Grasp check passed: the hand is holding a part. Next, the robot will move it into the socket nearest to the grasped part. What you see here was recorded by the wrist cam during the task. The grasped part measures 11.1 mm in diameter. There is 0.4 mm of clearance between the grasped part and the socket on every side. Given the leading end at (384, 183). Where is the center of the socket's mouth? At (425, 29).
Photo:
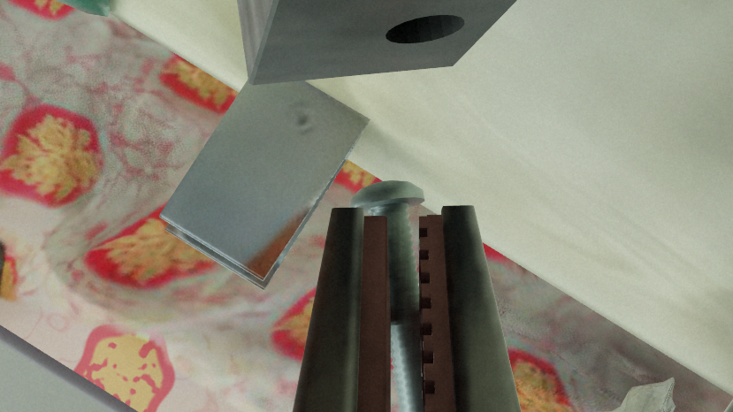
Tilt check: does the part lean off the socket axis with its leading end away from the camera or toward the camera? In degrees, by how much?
away, 2.0°
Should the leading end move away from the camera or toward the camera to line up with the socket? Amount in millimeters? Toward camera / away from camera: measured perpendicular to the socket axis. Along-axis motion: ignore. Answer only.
toward, 3.0 mm
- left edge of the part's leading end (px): (350, 189)
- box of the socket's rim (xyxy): [385, 14, 464, 43]
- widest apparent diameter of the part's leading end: 67 px
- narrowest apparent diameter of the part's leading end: 12 px
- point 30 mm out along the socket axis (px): (461, 228)
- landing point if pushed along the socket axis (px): (361, 47)
